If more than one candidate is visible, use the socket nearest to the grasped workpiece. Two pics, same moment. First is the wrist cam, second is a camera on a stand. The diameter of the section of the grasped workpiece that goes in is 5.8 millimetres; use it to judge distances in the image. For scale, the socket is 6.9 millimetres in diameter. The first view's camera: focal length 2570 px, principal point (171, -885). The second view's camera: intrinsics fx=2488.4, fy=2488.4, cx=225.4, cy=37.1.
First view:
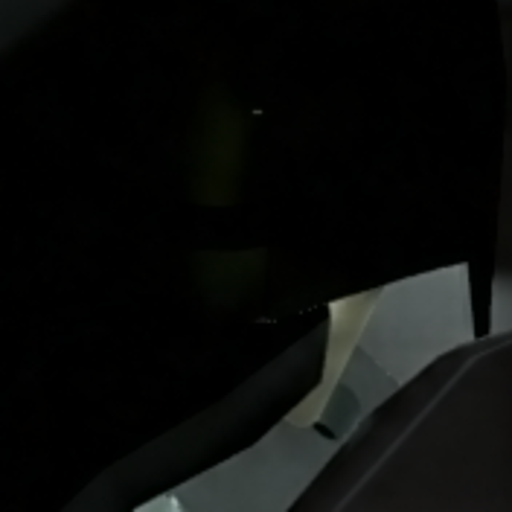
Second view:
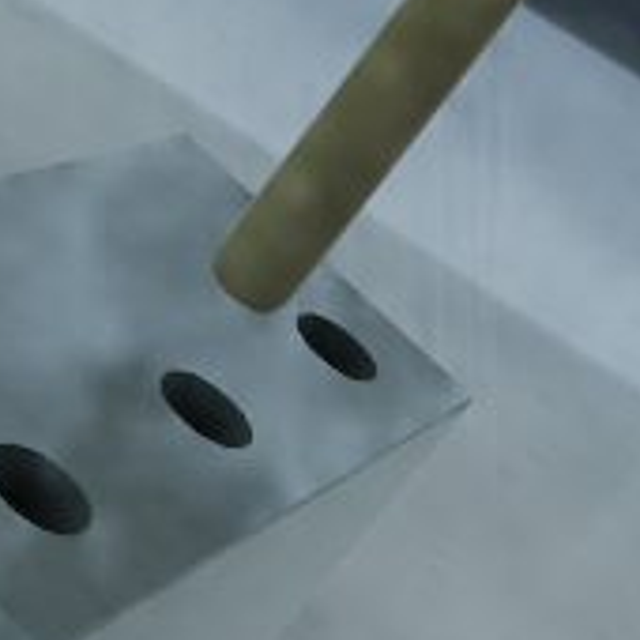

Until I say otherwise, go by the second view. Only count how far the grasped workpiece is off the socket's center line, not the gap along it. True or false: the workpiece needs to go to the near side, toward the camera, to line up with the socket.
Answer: True

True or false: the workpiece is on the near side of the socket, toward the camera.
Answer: False

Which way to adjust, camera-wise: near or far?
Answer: Near.

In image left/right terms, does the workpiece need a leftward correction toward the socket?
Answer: No
